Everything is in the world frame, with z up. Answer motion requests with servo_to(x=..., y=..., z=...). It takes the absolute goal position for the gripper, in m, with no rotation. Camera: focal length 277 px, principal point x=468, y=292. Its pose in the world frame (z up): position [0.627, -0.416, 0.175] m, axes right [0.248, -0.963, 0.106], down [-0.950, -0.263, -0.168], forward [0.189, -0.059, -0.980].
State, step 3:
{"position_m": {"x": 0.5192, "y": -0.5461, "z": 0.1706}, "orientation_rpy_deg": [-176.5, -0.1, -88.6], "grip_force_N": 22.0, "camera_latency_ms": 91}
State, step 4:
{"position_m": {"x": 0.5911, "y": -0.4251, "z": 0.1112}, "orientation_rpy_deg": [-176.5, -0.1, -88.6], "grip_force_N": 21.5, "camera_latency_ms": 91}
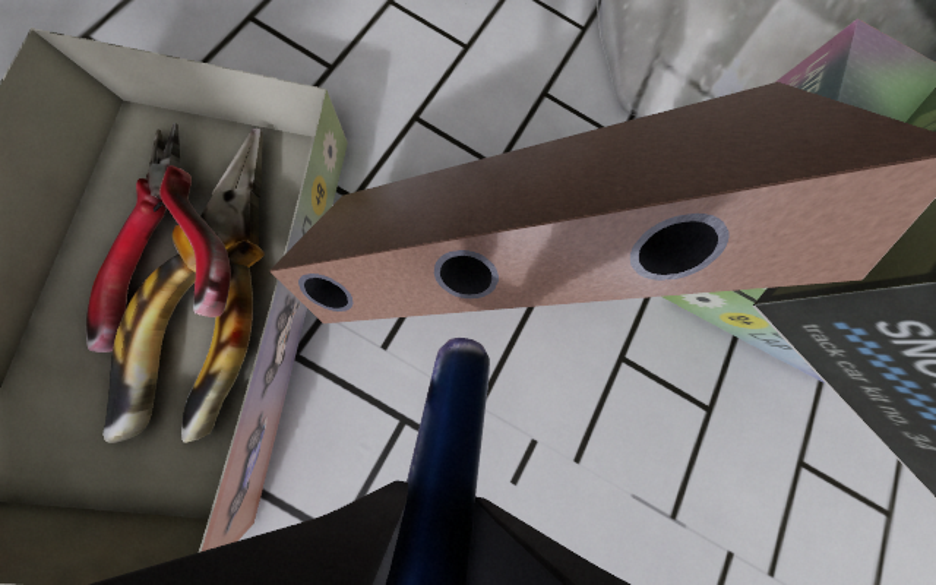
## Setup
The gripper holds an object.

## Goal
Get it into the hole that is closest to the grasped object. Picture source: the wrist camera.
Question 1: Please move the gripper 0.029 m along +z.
servo_to(x=0.5911, y=-0.4251, z=0.1402)
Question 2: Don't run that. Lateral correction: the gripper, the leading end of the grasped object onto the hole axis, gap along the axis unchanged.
servo_to(x=0.5949, y=-0.4204, z=0.1172)
